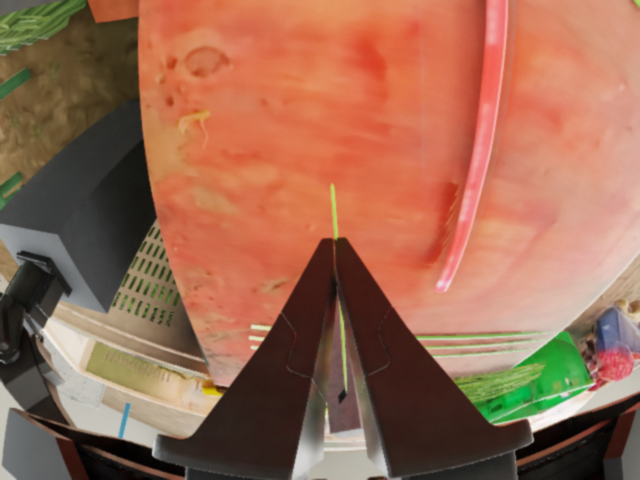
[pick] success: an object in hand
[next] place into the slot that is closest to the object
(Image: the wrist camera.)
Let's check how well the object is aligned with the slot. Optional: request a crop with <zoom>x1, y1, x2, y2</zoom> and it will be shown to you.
<zoom>280, 330, 380, 430</zoom>
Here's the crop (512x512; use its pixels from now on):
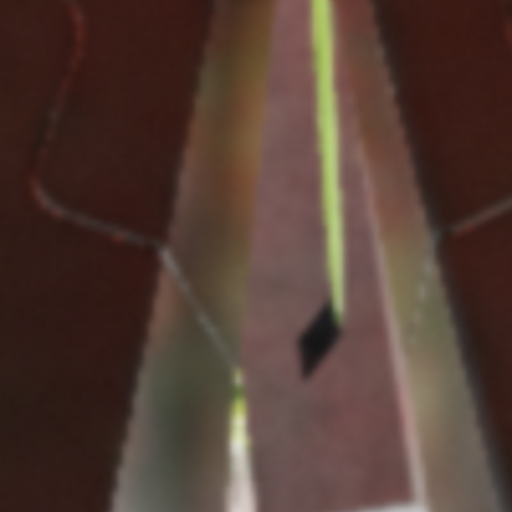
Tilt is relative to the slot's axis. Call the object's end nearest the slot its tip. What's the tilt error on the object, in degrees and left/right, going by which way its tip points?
15° left
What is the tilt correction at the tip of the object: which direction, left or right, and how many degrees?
Right, 15°
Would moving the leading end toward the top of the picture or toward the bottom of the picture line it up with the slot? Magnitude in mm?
0 mm
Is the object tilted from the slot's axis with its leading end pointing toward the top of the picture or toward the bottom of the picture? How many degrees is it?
16° down
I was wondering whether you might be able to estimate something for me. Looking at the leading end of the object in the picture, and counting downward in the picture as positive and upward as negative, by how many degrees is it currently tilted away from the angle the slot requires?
+16°
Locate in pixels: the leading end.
(338, 324)
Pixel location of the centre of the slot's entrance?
(319, 337)
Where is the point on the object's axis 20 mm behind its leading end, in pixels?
(332, 214)
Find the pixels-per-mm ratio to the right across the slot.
9.2
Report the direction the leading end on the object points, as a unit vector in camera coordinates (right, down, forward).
[0.09, 0.88, 0.46]
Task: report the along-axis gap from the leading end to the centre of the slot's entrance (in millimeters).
3
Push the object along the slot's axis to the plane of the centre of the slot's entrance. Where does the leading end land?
(346, 330)
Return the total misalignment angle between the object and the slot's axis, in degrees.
22
